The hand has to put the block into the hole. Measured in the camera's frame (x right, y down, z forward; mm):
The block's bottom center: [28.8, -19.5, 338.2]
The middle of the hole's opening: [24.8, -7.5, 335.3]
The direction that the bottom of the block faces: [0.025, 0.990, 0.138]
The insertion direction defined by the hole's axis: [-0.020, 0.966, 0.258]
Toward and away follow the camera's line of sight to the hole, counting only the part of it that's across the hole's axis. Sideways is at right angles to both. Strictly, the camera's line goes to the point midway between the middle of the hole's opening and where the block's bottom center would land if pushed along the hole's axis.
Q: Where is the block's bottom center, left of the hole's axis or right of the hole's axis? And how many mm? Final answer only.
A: right, 3.3 mm
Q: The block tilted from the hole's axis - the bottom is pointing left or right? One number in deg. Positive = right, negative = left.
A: 3
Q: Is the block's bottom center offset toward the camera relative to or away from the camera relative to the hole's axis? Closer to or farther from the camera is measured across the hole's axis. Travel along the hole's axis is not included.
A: away
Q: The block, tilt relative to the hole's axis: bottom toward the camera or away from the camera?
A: toward
